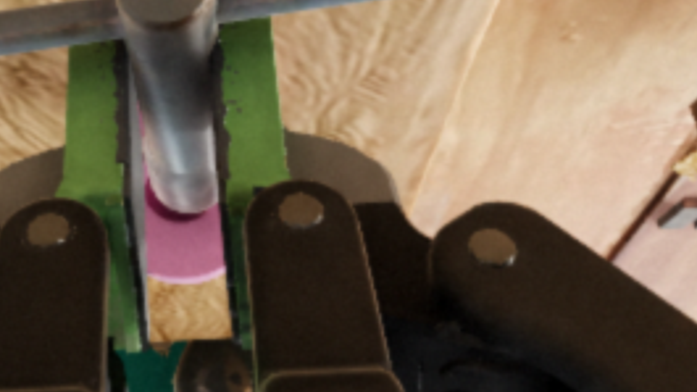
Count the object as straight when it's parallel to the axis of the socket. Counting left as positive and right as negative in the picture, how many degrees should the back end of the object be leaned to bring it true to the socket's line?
-2°

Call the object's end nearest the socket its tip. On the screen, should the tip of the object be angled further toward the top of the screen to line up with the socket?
Yes

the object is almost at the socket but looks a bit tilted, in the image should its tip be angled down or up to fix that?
its tip should be angled up.

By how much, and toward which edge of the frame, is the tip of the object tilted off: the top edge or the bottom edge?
11° toward the bottom edge

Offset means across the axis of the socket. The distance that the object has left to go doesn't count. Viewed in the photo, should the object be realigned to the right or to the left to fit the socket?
Left

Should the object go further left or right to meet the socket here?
left

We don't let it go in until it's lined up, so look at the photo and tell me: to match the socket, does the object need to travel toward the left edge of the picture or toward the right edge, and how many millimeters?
Toward the left edge, 1.8 mm
